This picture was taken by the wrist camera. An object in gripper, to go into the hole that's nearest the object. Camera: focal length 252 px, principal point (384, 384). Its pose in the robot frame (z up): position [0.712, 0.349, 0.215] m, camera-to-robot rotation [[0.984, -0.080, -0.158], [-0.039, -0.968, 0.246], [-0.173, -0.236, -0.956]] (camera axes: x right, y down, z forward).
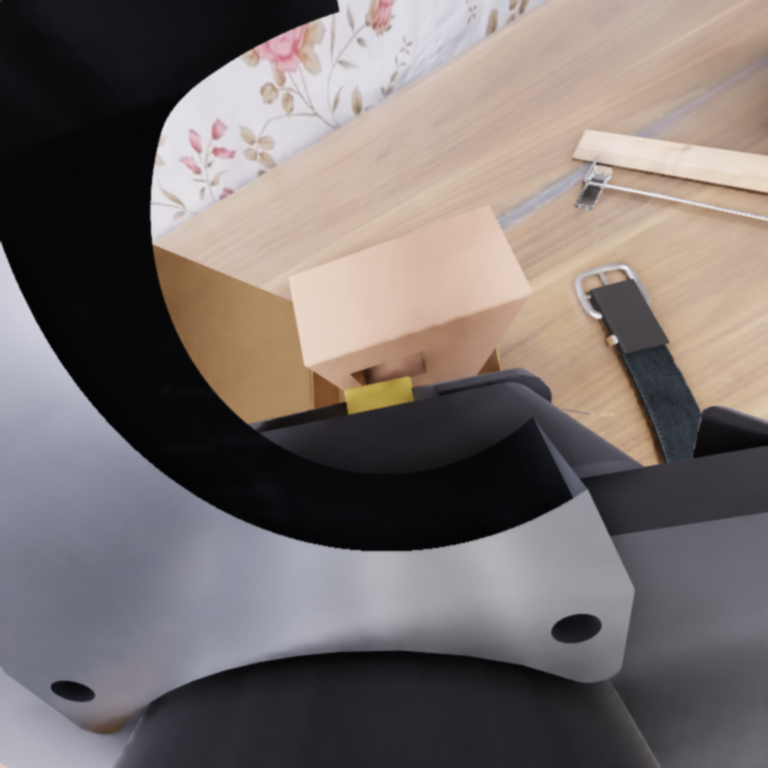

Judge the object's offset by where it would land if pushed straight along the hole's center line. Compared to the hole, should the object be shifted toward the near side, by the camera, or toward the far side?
Toward the near side, 4 mm.
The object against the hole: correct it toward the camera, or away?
toward the camera
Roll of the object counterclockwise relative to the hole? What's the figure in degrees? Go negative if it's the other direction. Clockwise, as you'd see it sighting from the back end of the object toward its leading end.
-3
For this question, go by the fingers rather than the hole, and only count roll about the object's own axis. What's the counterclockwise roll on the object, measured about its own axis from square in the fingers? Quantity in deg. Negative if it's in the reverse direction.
0
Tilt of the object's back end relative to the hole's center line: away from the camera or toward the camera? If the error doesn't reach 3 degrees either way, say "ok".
Away
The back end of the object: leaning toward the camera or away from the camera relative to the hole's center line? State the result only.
Away
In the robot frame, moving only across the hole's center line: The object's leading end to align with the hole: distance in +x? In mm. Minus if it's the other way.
8
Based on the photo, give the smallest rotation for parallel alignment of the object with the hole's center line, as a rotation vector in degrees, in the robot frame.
[-3, -1, 4]
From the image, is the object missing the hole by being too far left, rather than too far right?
Yes
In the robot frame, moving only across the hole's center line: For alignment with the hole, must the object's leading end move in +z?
Yes
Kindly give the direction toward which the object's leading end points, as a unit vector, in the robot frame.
[-0.14, 0.99, 0.06]
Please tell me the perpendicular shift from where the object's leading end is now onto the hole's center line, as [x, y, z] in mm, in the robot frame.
[7.6, 1.7, 3.7]
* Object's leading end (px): (380, 388)
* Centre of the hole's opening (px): (392, 373)
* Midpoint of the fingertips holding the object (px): (385, 406)
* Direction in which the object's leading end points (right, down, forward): [-0.19, -0.96, 0.21]
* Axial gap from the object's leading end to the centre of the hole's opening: 5 mm
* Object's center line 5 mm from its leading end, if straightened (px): (383, 398)
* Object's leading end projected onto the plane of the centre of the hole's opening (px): (378, 379)
